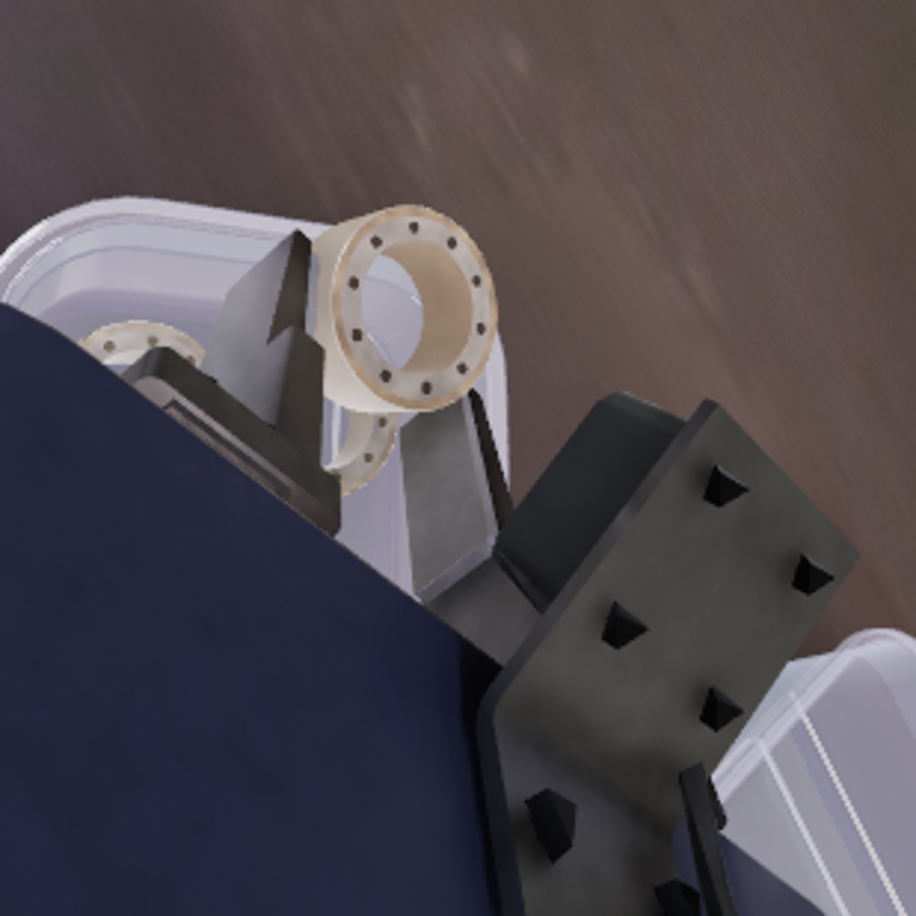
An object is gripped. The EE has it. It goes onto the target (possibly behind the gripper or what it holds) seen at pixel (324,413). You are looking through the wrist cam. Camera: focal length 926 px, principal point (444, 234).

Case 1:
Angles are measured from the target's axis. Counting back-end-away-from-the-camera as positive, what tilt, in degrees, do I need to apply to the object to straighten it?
-7.0 degrees
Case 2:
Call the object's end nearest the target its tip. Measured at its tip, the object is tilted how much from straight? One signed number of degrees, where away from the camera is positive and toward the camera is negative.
-7.0°
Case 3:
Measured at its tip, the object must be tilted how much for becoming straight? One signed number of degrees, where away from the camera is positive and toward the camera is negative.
+7.0°
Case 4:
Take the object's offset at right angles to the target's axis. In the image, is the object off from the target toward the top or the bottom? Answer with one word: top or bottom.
top
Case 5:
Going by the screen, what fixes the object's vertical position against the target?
Bring it lower
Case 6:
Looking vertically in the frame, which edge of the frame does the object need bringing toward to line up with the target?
The bottom edge
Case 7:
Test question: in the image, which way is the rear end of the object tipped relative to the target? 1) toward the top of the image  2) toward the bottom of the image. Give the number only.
2
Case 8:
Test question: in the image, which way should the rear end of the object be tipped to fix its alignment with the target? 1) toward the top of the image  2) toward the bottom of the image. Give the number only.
1
